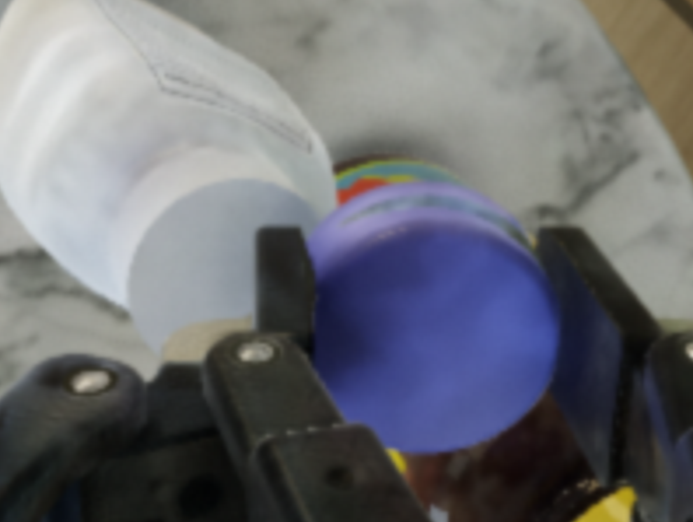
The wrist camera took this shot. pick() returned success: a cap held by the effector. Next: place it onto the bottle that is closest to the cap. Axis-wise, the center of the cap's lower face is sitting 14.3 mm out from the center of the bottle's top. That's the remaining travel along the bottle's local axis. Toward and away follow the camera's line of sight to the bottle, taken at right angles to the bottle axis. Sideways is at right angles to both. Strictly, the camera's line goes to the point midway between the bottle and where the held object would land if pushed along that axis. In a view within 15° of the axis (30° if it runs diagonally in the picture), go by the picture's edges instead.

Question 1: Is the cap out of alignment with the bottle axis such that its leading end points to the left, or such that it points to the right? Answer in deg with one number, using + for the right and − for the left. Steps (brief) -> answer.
Leading end at [415, 292]
10 mm back along its center line: [425, 330]
If it were straight, that would be at [443, 323]
The difference has a component of 18.2 px to the left
At about 6.75 px/mm, that's 18.2 / 6.75 = 2.7 mm
Its tail end leans asin(2.7 / 10) = 16° that way, so its leading end points to the right
Answer: 16
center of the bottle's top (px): [233, 280]
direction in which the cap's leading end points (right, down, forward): [-0.01, -0.38, 0.93]
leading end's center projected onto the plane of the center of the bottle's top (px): [380, 253]
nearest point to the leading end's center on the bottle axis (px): [258, 322]
